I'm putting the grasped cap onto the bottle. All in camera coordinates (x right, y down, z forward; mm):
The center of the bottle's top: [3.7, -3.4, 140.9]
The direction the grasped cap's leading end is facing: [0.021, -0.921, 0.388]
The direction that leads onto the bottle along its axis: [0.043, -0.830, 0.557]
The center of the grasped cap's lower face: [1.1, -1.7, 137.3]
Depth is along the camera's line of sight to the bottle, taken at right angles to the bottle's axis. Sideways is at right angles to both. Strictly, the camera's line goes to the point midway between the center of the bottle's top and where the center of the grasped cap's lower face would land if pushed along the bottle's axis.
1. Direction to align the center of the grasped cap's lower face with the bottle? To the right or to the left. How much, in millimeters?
Right, 2.4 mm

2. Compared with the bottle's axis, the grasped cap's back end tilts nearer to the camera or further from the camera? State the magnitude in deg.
Further, 11 degrees

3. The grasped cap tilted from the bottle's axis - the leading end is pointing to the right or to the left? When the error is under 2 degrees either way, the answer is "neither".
neither

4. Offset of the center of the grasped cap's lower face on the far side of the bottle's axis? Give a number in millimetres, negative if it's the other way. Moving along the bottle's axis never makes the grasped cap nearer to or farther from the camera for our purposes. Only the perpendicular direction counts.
-2.1
